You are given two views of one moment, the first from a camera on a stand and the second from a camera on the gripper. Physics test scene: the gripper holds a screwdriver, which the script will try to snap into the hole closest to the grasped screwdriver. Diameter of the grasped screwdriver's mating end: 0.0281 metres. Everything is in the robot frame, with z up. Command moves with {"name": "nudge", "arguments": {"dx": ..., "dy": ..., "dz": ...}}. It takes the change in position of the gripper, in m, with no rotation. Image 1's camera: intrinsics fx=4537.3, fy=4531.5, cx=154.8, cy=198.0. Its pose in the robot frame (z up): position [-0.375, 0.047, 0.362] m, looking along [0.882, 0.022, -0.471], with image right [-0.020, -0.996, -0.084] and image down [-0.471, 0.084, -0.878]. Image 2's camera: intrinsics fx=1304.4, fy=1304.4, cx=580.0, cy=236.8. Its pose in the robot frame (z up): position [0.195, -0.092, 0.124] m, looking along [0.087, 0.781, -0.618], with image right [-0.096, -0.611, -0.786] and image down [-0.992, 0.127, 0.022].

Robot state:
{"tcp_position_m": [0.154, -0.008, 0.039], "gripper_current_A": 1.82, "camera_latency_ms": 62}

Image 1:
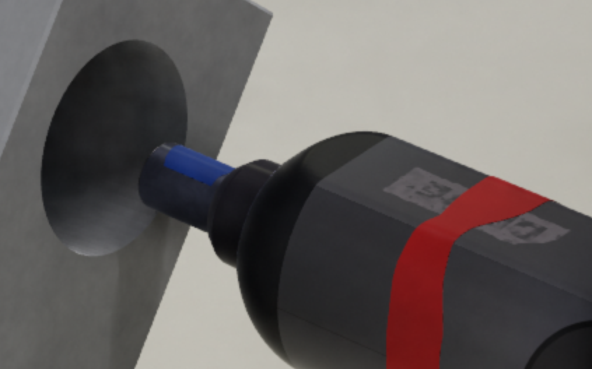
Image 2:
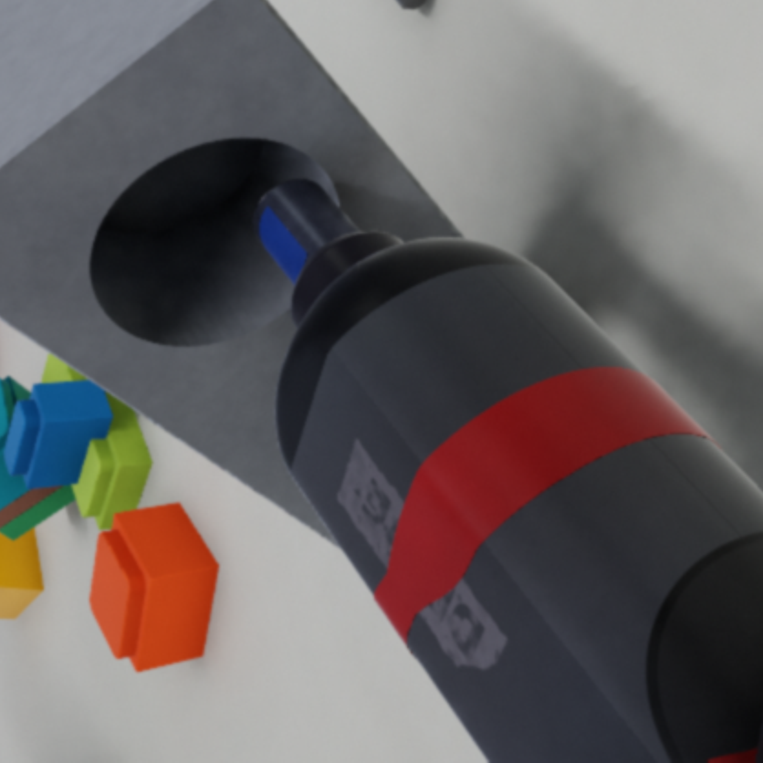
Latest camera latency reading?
62 ms

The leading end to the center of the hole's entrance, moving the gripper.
{"name": "nudge", "arguments": {"dx": -0.004, "dy": 0.006, "dz": 0.007}}
